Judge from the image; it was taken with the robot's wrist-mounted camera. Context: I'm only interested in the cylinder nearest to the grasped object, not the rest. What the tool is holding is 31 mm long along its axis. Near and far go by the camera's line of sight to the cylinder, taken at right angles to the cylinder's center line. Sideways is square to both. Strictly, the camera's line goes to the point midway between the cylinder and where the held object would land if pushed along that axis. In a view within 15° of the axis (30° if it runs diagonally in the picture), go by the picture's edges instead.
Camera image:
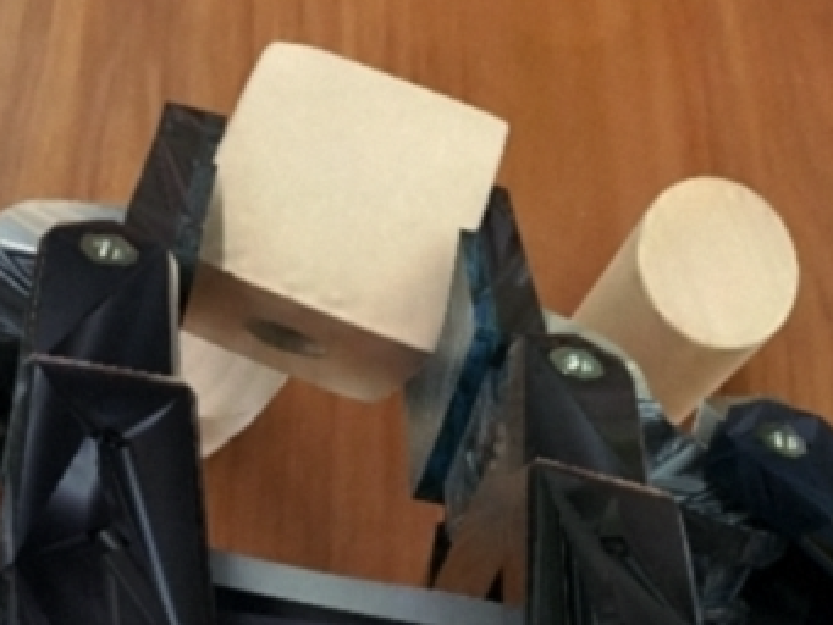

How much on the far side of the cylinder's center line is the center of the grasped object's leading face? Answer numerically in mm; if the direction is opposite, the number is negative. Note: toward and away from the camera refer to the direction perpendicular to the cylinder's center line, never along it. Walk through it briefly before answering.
Bottom at (304, 264), cylinder at (208, 326)
Gap along the axis ≈ 34.1 mm
Pushed straight on, it lands at (268, 326)
Its miss has a component of 25.2 px farther from the camera
Scale that way ≈ 6.31 px/mm
Offset = 25.2 / 6.31 = 4.0 mm
=> 4.0

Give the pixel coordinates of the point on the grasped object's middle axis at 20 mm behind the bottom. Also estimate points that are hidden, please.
(335, 213)

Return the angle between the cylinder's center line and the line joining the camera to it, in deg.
15

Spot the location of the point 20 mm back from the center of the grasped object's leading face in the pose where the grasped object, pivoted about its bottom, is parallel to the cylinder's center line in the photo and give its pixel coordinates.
(333, 214)

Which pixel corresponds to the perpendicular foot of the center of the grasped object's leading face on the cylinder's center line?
(232, 263)

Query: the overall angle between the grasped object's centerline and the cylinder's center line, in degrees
1
